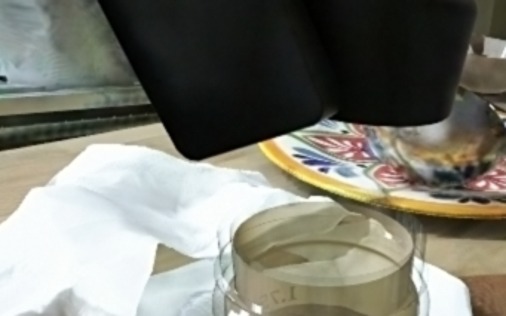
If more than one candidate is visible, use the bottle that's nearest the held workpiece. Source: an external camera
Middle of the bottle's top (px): x=326, y=228
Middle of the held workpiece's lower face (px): x=328, y=80
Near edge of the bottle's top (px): x=326, y=284
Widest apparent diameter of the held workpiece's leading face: 270 px
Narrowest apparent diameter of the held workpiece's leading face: 68 px
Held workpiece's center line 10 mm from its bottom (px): x=335, y=11
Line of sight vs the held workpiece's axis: 76°
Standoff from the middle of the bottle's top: 25.7 mm
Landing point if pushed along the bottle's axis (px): x=327, y=224
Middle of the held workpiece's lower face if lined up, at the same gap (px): x=328, y=83

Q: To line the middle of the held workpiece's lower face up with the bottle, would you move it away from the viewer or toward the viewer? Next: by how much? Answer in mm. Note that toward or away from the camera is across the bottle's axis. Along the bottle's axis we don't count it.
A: 1.9 mm toward
